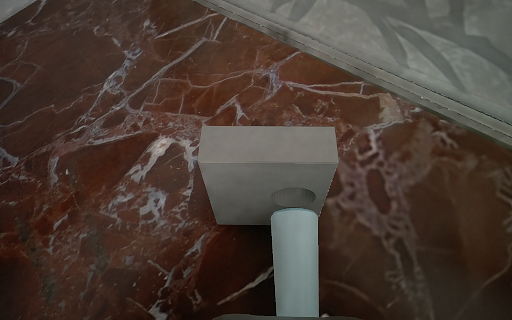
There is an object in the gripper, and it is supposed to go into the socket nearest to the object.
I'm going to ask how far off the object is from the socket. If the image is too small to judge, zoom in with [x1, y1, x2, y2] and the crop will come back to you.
[210, 130, 400, 320]
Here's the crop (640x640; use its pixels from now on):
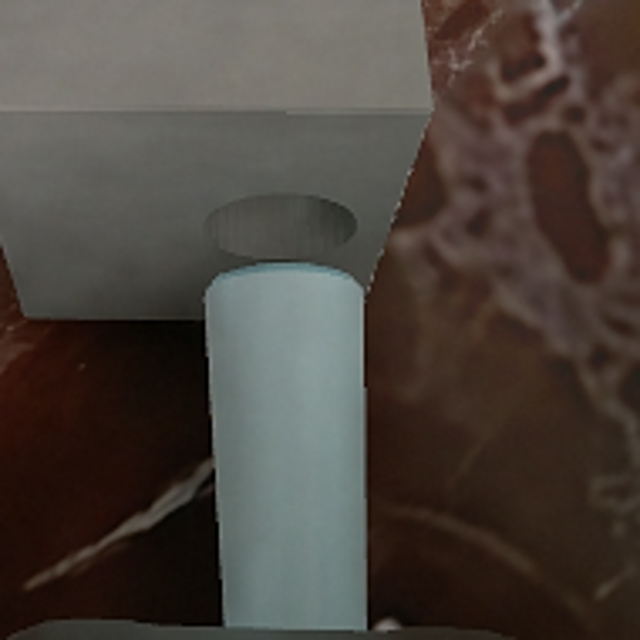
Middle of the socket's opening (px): (279, 228)
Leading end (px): (282, 278)
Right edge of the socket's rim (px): (357, 226)
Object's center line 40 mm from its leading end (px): (291, 517)
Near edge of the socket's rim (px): (278, 193)
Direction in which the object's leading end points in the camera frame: [0.01, -0.90, 0.44]
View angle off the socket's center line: 65 deg
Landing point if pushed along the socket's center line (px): (280, 214)
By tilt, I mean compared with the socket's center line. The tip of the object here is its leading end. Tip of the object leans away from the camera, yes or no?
No
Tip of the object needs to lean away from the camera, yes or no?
Yes
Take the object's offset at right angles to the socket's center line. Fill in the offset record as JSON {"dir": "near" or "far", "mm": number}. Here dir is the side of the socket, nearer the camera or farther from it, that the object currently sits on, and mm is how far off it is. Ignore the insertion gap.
{"dir": "near", "mm": 6.0}
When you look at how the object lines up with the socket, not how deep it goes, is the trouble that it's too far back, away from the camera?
No
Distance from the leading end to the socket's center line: 6.0 mm
